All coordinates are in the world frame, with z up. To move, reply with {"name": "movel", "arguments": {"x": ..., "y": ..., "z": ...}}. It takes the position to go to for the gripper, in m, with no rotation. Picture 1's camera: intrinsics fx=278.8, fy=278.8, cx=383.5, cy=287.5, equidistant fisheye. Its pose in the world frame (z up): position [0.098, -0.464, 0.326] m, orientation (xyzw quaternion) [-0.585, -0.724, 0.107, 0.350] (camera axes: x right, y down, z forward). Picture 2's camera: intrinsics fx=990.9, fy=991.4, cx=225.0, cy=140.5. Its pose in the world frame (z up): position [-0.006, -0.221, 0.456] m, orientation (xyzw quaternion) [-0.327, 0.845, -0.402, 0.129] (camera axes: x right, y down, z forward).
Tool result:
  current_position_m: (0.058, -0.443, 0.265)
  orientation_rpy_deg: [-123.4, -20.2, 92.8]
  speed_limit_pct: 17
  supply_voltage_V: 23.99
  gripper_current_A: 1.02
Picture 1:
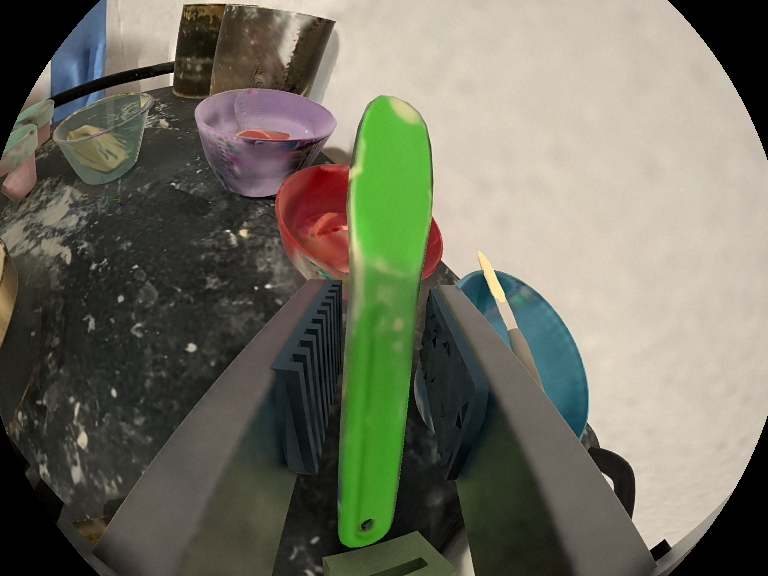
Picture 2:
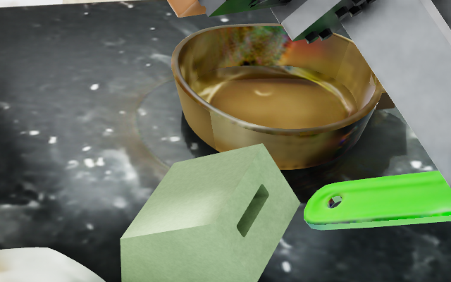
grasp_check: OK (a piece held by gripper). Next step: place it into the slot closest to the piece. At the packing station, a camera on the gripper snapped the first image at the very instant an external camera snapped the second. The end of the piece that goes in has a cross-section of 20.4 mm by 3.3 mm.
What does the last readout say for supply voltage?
23.99 V
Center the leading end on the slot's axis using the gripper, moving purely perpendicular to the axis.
{"name": "movel", "arguments": {"x": 0.060, "y": -0.432, "z": 0.273}}
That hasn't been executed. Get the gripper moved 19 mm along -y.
{"name": "movel", "arguments": {"x": 0.058, "y": -0.462, "z": 0.265}}
